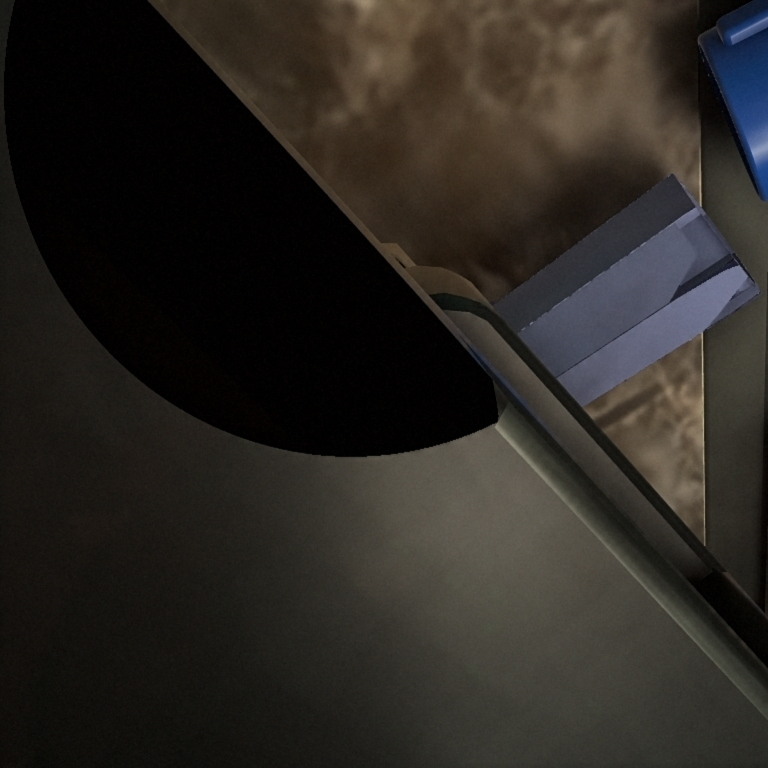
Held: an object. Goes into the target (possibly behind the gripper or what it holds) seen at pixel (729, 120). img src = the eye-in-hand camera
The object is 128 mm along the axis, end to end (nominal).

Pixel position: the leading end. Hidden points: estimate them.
[718, 232]
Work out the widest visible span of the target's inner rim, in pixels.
164 px
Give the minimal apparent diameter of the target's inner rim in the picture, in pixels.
6 px
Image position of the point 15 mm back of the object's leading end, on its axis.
[611, 304]
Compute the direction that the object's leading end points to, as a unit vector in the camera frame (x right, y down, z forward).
[0.72, -0.53, -0.45]
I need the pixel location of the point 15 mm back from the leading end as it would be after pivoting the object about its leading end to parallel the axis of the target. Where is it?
[598, 281]
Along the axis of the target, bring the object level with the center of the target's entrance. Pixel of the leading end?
[766, 212]
